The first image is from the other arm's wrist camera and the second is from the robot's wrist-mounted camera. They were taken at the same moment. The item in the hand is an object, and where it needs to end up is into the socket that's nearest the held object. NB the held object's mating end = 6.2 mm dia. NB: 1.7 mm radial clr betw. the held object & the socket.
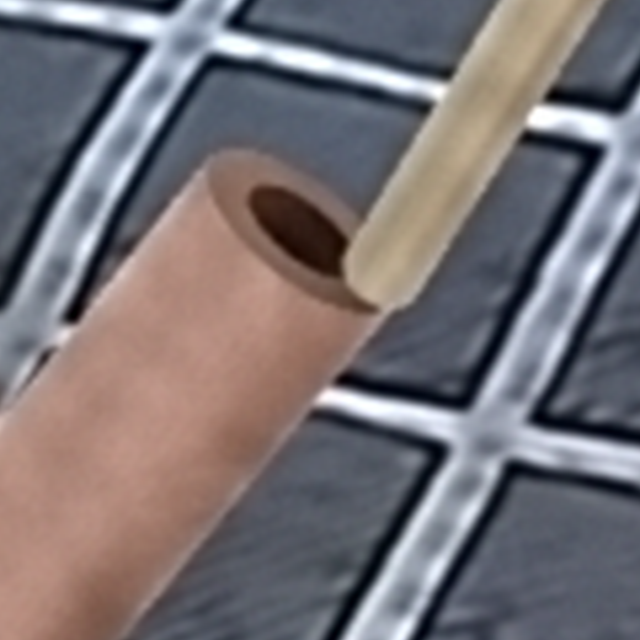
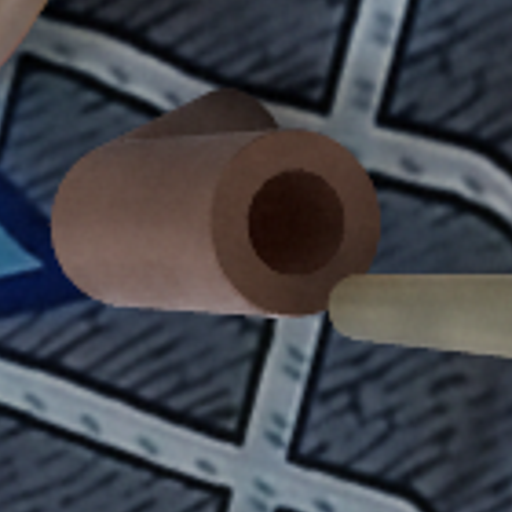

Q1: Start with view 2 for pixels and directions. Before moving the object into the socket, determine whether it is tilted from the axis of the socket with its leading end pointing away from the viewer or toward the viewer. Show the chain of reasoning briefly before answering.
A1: If it were straight, the object would be seen about 23° from end-on
It's seen about 16° from end-on
Its rear end leans 23 - 16 = 7° toward the viewer, so its leading end points away from the viewer
Answer: away
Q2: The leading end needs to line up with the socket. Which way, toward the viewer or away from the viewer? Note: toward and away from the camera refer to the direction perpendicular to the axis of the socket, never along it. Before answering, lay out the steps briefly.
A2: View 2: leading end at (355, 307), socket at (296, 222)
View 1: leading end at (372, 287), socket at (302, 231)
Let g be the gap along the axis, d the offset away from view 2's camera, and s the offset downward in view 2
s ≈ 7.4 mm
In view 2 it looks 5.4 mm out along the axis: 0.37 g + 0.93 d - 0.03 s = 5.4
In view 1 it looks 0.0 mm out along the axis: 0.91 g + 0.09 d - 0.41 s = 0.0
Solving: g = 2.8 mm, d = 4.9 mm
Answer: toward
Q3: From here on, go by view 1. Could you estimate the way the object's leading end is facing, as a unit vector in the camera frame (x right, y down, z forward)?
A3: [-0.49, 0.74, 0.46]
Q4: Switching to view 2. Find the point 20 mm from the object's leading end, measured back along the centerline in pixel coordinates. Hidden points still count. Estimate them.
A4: (421, 310)
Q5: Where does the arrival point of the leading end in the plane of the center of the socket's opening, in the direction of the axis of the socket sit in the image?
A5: (343, 306)
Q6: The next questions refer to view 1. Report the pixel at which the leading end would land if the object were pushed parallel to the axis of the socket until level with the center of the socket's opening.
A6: (350, 315)
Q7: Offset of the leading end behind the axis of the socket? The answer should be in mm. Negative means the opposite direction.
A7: -6.1
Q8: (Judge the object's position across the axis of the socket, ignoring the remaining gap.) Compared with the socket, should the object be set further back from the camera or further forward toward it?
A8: Further back
